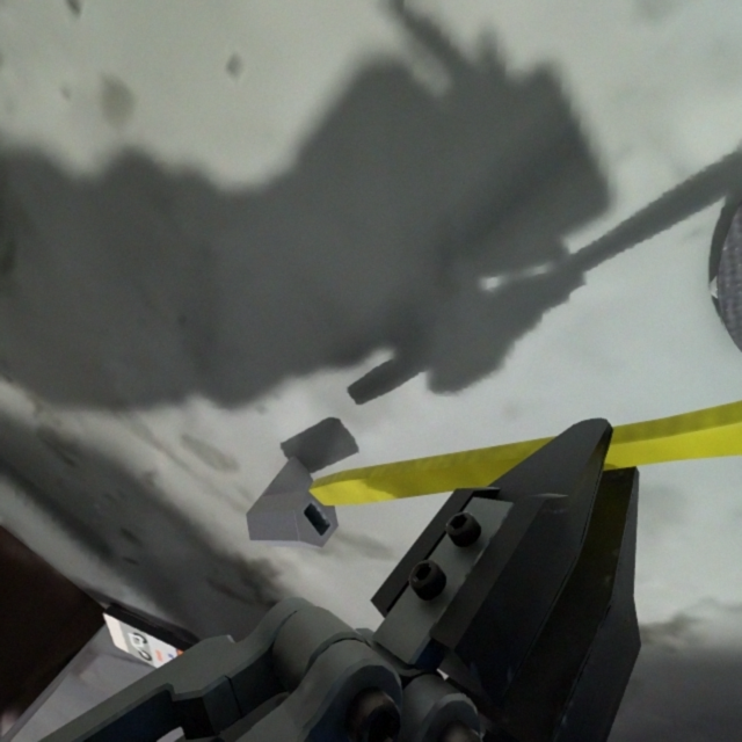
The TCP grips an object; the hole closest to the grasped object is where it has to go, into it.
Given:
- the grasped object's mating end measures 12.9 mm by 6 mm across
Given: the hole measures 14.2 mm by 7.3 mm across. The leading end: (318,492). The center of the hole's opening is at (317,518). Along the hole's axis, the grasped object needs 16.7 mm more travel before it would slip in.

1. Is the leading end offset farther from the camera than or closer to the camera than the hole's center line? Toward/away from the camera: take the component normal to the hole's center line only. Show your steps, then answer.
Leading end at (318,492), hole at (317,518)
Gap along the axis ≈ 16.7 mm
Pushed straight in, it lands at (295,495)
Its miss has a component of 21.1 px closer to the camera
Scale that way ≈ 1.96 px/mm
Offset = 21.1 / 1.96 = 10.8 mm
Answer: Closer
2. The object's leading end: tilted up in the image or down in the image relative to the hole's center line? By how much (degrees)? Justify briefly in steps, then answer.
Leading end at (318,492)
50 mm back along its center line: (412,478)
If it were straight, that would be at (413,480)
The difference has a component of 2.1 px up in the image
At about 3.29 px/mm, that's 2.1 / 3.29 = 0.6 mm
Its back end leans asin(0.6 / 50) = 1° that way, so its leading end points down in the image
Answer: Down, 1°
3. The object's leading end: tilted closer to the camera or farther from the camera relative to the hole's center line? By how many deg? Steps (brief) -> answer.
If it were straight, the object would be seen about 36° from end-on
It's seen about 36° from end-on
Its back end leans 36 - 36 = 0°
Answer: 0°
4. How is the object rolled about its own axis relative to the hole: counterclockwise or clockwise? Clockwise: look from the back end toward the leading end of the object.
Counterclockwise
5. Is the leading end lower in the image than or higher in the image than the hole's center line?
Higher
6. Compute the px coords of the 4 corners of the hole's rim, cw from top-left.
(313,499), (331,524), (321,537), (302,512)
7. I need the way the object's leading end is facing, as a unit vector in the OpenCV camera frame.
[-0.67, 0.28, 0.69]
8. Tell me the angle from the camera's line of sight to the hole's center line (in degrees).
36°
